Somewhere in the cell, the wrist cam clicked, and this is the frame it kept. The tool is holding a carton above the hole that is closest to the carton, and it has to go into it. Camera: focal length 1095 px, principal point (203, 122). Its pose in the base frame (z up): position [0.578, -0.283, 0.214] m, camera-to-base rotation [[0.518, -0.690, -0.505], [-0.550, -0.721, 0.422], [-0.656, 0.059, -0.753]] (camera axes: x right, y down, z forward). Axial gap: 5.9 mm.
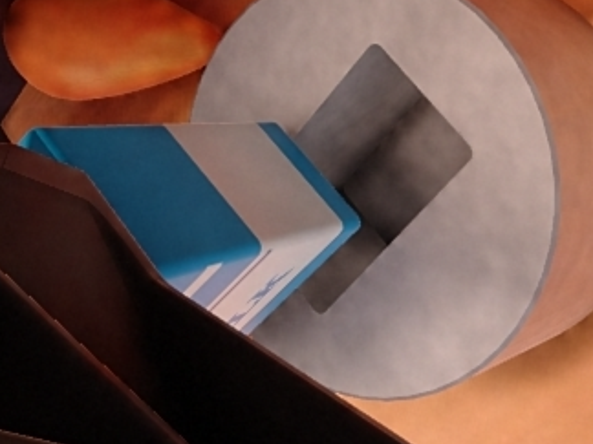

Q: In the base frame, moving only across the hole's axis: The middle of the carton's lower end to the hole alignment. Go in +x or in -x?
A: +x
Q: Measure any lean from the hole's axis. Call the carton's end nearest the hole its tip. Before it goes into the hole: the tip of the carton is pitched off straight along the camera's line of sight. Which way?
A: Away from the lens
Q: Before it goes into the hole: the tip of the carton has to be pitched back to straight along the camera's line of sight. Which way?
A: Toward the lens
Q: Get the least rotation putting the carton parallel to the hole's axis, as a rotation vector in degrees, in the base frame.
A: [-7, -11, 0]
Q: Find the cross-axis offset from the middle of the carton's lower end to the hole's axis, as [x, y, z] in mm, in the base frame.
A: [23.0, -4.9, 0.0]
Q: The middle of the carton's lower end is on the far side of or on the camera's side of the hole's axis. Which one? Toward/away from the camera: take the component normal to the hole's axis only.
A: Far side
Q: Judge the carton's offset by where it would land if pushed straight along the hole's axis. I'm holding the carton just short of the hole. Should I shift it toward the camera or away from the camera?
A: I should shift it toward the camera.
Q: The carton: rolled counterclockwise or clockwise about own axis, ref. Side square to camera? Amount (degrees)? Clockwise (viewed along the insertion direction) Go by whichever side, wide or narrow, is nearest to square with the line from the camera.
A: 28° counterclockwise
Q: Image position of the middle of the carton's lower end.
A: (242, 246)
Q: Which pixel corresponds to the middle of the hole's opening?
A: (346, 182)
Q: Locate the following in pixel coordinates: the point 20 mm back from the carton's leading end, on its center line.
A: (191, 259)
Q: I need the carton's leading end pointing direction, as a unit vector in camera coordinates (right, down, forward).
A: [0.48, -0.01, 0.88]
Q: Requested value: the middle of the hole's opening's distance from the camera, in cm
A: 20.1 cm
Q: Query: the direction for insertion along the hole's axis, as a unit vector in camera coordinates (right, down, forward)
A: [0.66, -0.06, 0.75]
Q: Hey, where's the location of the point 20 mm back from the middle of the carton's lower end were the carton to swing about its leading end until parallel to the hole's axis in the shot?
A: (171, 263)
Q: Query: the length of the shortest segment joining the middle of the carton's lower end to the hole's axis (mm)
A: 23.5
